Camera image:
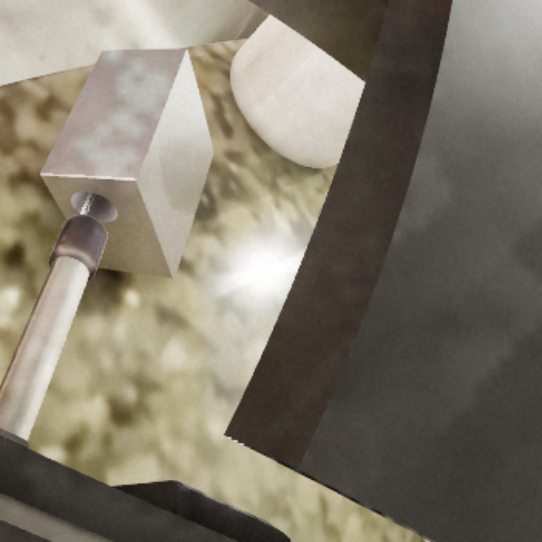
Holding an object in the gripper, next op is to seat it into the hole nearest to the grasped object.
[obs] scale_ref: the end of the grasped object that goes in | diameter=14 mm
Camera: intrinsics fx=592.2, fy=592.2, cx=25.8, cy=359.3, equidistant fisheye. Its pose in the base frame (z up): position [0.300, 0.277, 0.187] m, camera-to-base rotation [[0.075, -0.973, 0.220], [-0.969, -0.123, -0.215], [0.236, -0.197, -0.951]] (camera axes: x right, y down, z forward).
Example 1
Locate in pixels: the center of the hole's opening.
(94, 207)
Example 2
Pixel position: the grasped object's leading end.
(86, 229)
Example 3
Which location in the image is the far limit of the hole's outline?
(89, 219)
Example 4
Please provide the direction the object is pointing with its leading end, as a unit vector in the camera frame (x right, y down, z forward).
[0.32, -0.80, 0.51]
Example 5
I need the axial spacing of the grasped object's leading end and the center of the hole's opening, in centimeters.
0.6 cm
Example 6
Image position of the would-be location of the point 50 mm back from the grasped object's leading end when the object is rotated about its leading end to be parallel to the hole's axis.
(23, 377)
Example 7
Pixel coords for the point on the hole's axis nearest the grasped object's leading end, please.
(87, 222)
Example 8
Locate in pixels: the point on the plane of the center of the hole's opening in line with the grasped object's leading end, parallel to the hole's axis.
(92, 214)
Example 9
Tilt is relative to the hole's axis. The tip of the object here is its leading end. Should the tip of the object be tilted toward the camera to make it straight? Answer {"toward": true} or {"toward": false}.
{"toward": true}
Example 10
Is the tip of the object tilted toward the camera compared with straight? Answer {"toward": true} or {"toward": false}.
{"toward": false}
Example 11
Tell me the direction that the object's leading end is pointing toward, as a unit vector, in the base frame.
[0.91, -0.32, -0.25]
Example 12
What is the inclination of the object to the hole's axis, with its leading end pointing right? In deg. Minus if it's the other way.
-1
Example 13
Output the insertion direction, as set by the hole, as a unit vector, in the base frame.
[0.95, -0.32, 0.00]
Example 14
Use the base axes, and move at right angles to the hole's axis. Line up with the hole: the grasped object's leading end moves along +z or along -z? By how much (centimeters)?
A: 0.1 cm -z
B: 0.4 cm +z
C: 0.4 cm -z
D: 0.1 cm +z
B
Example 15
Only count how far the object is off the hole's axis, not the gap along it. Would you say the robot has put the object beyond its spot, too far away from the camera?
Yes
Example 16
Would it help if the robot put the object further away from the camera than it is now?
No
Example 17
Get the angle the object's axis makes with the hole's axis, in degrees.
14 deg
